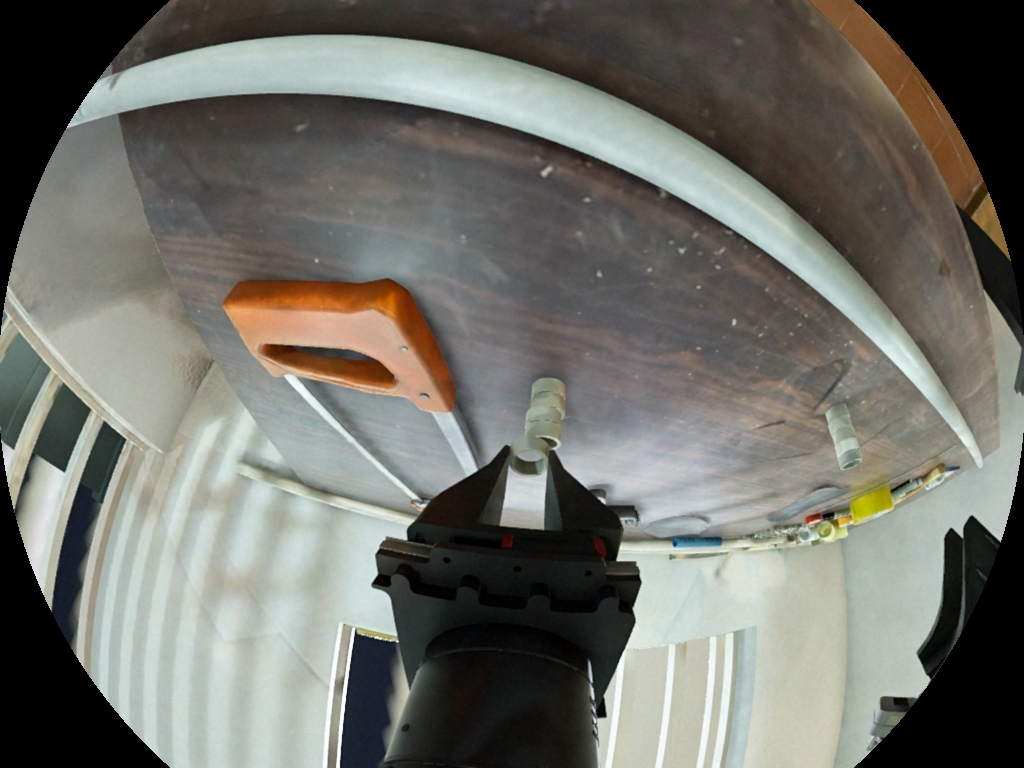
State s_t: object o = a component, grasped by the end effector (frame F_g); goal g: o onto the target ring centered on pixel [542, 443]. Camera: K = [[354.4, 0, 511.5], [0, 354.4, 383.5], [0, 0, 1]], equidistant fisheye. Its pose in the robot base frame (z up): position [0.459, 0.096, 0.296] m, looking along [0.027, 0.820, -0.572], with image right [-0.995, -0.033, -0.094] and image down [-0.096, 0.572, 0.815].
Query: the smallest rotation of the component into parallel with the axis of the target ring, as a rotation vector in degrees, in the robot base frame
[-22, -2, 0]
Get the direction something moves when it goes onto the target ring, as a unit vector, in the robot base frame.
[0.00, 0.00, -1.00]
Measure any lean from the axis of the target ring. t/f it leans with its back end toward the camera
true
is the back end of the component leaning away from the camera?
no
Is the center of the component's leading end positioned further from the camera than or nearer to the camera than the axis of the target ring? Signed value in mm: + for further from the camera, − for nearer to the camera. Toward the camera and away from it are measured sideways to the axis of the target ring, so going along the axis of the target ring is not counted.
-11.8
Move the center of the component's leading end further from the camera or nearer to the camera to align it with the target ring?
Further
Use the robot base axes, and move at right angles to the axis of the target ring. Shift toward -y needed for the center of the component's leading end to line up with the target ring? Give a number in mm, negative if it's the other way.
-11.4
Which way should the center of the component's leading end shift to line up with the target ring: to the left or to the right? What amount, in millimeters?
Right, 6.8 mm
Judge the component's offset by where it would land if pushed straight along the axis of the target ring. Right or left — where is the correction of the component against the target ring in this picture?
Right
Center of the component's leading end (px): x=530, y=450
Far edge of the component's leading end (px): x=529, y=463
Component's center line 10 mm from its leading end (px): x=528, y=463
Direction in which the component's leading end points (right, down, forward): [0.10, -0.53, 0.84]
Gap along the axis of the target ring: 9.9 mm
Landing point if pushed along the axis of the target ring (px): x=531, y=433
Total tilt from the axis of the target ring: 22.3°
